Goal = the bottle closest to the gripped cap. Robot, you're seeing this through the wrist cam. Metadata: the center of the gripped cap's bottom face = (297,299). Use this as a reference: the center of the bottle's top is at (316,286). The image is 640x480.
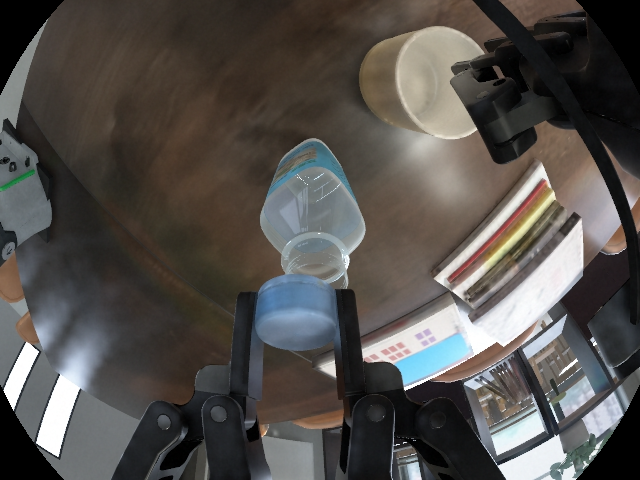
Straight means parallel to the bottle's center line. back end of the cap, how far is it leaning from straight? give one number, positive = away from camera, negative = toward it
+5°
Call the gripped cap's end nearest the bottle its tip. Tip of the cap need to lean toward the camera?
No
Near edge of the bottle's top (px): (317,261)
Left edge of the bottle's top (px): (284,286)
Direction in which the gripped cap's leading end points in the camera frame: [-0.04, -0.63, 0.77]
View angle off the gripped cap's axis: 54°
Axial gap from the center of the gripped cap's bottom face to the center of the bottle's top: 7.9 mm
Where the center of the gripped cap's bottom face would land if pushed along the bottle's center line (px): (297,285)
